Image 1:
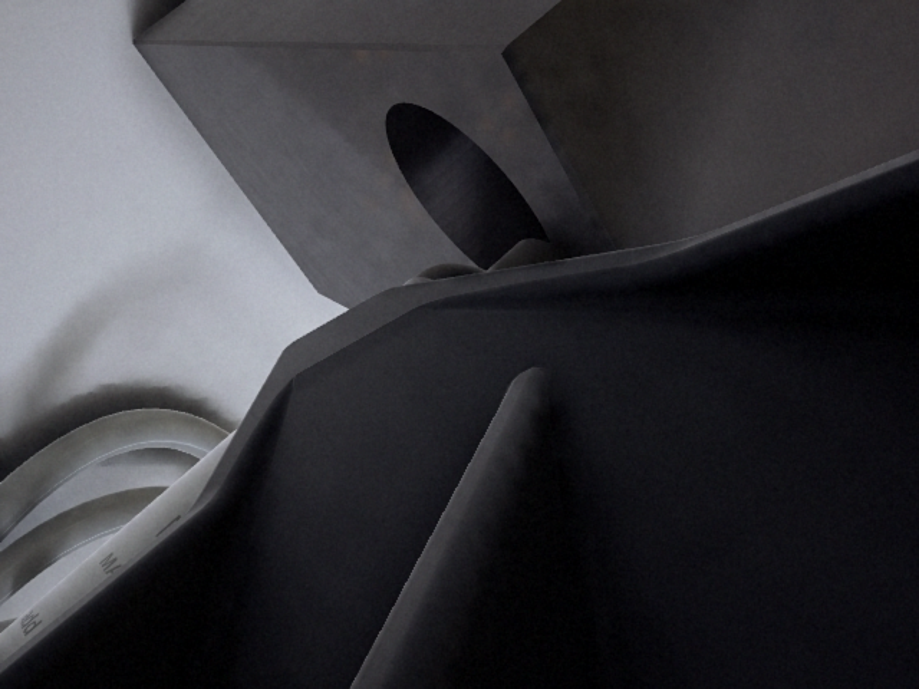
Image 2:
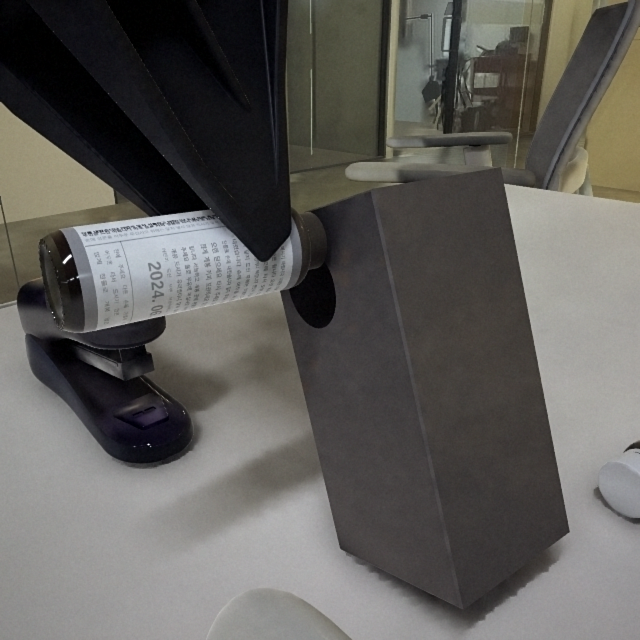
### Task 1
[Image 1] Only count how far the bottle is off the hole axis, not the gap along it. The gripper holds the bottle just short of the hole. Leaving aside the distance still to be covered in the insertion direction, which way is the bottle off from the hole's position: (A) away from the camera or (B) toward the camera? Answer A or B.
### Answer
B
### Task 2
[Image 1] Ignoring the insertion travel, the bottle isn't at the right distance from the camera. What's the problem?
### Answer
It's too close to the camera.
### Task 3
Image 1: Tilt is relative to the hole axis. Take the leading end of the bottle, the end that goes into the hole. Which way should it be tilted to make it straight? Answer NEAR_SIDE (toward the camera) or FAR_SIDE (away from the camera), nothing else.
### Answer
NEAR_SIDE
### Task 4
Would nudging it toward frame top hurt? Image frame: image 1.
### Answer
No
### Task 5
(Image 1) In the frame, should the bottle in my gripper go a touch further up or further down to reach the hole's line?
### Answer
up
